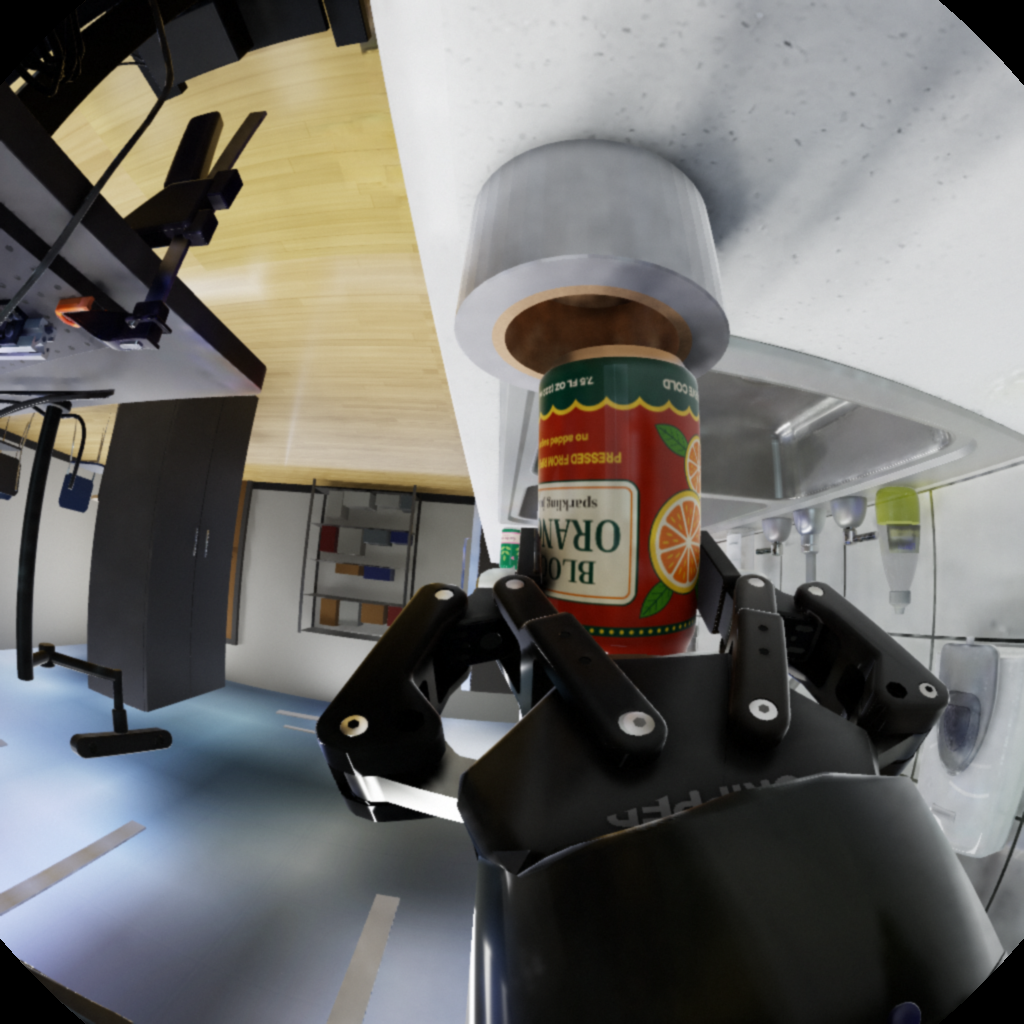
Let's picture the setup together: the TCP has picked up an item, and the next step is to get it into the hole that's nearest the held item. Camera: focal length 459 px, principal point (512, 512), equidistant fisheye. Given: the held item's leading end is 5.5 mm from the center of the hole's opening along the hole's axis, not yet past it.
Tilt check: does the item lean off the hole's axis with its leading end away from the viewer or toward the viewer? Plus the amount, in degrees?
Toward, 10°
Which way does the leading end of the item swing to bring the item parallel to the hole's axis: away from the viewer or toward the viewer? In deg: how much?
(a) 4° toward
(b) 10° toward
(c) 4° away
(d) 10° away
d
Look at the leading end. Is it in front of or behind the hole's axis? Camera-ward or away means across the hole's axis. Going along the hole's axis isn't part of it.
Behind
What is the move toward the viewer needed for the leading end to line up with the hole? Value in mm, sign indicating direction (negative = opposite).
5.7
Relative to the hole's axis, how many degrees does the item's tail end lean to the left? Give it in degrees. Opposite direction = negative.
-1
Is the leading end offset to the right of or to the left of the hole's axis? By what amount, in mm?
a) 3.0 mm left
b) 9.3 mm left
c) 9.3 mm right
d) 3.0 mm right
c
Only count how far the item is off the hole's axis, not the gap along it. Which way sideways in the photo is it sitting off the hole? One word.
right
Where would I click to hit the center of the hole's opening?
(592, 345)
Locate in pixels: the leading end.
(617, 366)
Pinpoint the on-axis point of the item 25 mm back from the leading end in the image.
(619, 433)
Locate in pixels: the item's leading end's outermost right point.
(683, 367)
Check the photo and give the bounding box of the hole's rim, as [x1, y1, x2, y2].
[504, 294, 678, 383]
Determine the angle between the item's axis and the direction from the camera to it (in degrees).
72°
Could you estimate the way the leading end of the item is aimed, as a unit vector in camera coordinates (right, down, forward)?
[0.02, -1.00, 0.00]
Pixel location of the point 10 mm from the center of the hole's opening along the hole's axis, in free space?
(591, 369)
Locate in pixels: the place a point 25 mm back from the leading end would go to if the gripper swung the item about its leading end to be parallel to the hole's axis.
(618, 430)
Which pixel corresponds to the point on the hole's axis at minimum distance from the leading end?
(592, 358)
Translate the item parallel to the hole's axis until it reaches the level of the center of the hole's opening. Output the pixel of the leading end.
(617, 353)
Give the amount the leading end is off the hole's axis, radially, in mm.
10.9 mm
